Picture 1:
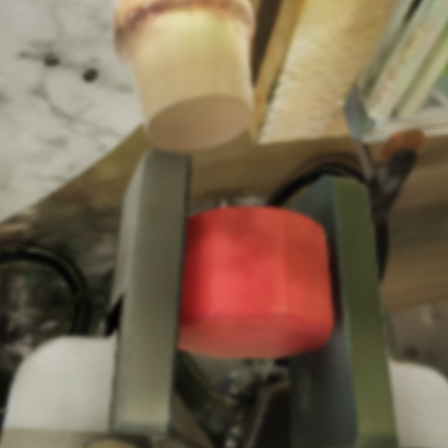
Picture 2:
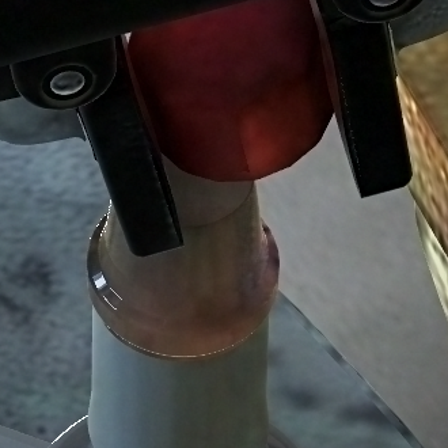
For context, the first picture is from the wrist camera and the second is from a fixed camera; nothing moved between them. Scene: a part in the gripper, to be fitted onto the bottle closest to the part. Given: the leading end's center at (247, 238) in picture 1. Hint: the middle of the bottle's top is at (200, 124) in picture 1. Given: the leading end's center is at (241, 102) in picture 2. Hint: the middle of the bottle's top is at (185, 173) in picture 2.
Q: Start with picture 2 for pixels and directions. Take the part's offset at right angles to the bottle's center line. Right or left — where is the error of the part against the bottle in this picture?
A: Right
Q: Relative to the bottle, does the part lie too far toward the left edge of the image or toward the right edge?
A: It lies too far toward the right edge.
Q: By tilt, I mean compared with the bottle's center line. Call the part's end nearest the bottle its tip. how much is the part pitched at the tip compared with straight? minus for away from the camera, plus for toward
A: -4°
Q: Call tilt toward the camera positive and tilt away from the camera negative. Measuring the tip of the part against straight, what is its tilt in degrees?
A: -4°
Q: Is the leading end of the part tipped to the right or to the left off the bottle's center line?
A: right
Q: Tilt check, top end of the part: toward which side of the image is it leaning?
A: Left
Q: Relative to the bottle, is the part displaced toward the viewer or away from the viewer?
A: Toward the viewer
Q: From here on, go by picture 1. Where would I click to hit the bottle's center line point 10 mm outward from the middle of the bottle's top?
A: (211, 180)
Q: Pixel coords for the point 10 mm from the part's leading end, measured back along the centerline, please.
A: (247, 305)
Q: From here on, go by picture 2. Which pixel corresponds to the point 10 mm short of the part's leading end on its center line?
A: (228, 54)
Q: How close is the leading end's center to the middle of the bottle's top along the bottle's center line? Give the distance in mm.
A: 18 mm
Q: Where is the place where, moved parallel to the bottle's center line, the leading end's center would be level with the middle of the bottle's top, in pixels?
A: (235, 193)
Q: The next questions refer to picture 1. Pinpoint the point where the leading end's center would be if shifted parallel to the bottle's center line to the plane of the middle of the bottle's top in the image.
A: (225, 137)
